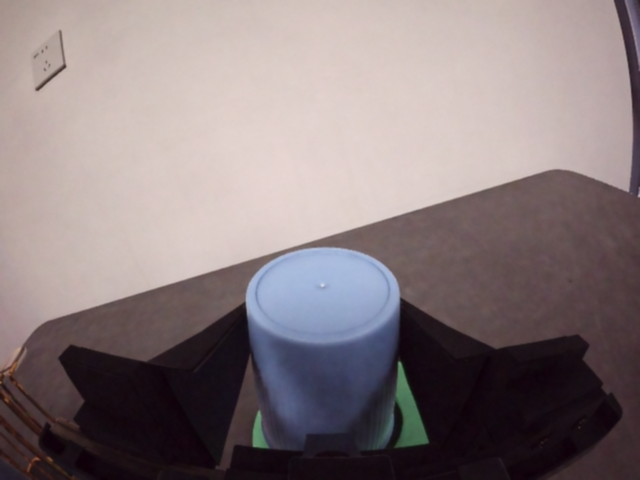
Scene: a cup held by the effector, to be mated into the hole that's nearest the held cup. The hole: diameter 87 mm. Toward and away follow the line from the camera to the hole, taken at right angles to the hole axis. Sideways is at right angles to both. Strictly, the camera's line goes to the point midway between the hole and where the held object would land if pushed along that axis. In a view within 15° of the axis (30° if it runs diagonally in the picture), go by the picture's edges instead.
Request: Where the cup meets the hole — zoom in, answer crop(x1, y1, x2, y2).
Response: crop(120, 140, 460, 480)
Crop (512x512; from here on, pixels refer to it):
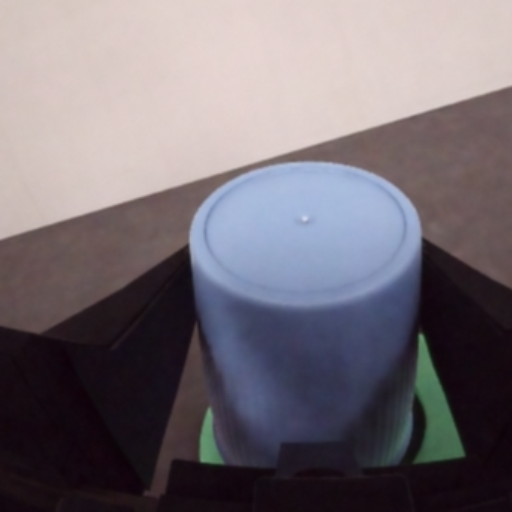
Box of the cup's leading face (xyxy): [213, 340, 411, 507]

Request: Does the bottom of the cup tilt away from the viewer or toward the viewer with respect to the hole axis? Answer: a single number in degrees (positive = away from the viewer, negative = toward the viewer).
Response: +6

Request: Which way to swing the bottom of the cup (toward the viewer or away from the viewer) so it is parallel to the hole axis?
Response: Toward
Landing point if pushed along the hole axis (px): (323, 435)
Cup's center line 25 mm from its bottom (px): (311, 388)

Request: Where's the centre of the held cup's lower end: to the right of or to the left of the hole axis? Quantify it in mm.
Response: 6 mm left
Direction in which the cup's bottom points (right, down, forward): [0.04, 0.89, 0.46]
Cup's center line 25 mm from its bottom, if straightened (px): (296, 387)

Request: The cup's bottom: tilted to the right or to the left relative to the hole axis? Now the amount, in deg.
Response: 11° left
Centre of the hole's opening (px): (331, 423)
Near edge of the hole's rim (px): (373, 497)
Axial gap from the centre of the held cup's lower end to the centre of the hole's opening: 21 mm

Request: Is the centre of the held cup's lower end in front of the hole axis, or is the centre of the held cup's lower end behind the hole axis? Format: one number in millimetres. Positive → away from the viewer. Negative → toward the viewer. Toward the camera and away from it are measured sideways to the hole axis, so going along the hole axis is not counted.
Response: -4
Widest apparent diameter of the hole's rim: 185 px
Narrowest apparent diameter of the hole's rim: 152 px
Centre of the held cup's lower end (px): (312, 416)
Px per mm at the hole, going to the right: 2.1
